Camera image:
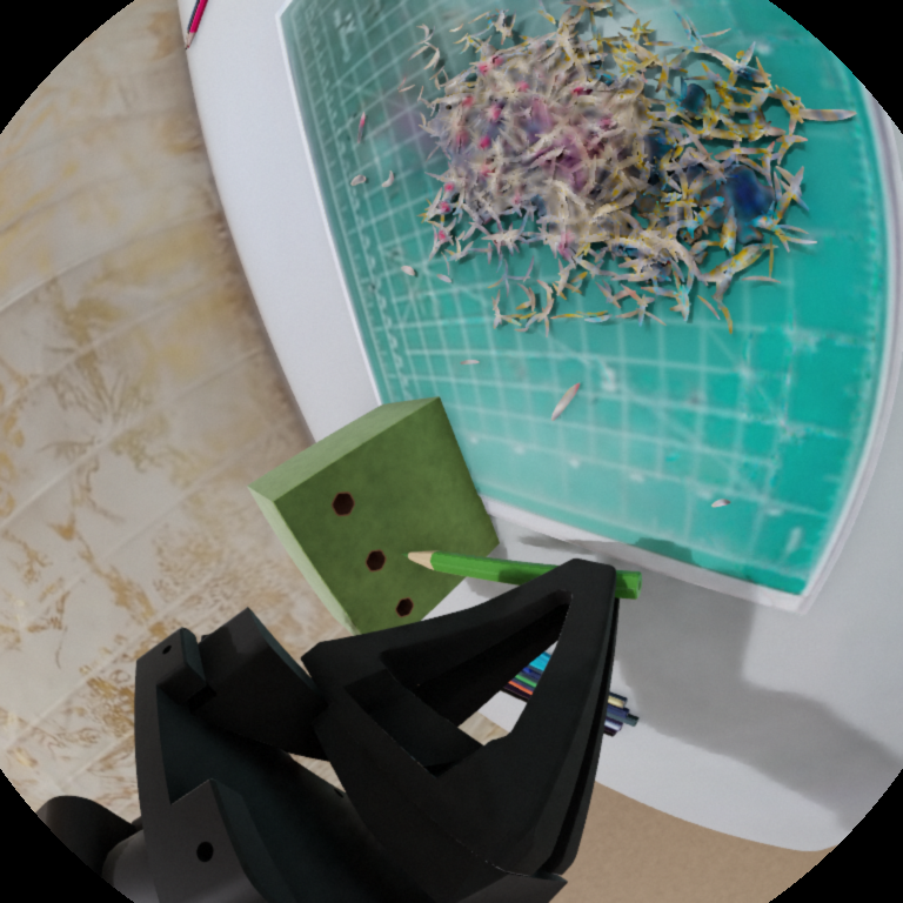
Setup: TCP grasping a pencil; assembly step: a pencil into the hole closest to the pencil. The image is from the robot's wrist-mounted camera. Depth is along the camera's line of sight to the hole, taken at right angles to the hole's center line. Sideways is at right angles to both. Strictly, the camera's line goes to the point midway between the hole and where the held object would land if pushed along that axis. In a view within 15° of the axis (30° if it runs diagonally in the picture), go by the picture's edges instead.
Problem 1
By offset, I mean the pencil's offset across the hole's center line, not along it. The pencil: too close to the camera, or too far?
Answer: Too far
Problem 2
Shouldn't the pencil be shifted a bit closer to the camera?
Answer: Yes
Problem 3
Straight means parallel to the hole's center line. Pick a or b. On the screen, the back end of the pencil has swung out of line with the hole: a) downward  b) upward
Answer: b
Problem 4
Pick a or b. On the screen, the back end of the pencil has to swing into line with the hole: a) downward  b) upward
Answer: a
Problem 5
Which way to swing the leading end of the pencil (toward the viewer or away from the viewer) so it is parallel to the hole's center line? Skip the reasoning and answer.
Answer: away
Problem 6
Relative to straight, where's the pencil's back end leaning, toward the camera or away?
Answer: It's leaning away from the camera.
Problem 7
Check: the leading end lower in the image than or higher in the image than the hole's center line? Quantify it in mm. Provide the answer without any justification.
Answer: higher, 7.3 mm
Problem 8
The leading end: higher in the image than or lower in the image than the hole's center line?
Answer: higher
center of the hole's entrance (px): (375, 560)
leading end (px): (402, 554)
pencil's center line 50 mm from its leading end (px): (503, 570)
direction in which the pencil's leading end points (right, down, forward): [-0.75, 0.06, 0.65]
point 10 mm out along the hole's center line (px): (388, 567)
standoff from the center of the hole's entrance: 8.1 mm
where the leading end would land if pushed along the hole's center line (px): (391, 549)
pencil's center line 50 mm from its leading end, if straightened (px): (490, 589)
